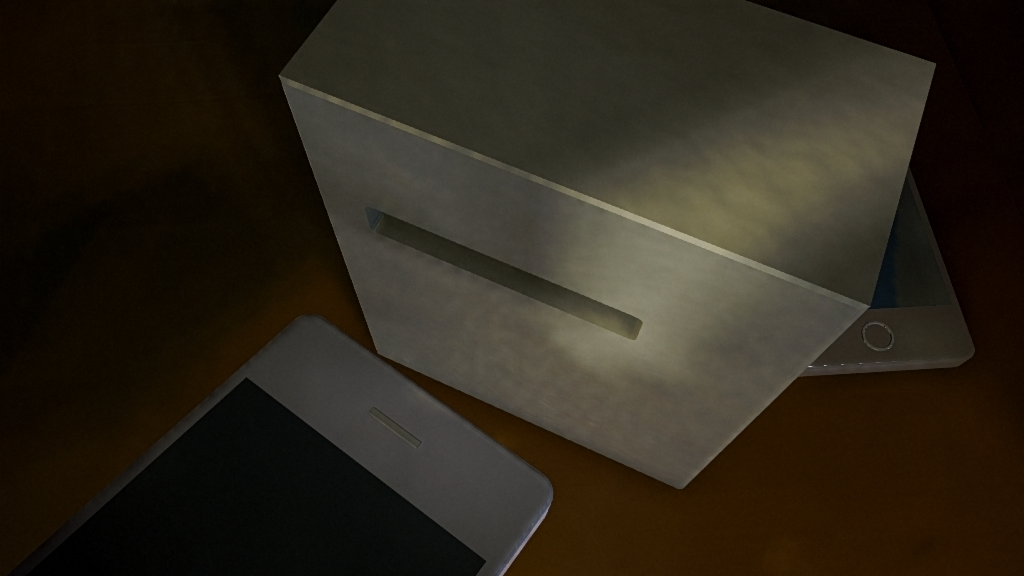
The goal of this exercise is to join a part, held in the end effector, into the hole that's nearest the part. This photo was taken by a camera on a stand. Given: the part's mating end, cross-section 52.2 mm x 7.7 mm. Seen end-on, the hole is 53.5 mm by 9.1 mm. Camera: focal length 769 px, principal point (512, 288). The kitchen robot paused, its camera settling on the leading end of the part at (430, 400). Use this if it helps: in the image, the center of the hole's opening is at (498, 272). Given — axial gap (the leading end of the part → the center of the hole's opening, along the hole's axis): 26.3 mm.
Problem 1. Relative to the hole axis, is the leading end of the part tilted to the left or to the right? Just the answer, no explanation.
right

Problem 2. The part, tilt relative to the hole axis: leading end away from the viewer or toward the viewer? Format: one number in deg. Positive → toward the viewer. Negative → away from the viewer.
-7
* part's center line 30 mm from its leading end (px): (297, 546)
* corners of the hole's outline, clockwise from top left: (363, 204), (644, 320), (635, 341), (370, 230)
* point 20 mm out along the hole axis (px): (448, 368)
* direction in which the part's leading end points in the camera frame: [0.58, -0.63, 0.51]
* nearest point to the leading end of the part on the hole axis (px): (431, 400)
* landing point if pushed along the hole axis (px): (498, 272)
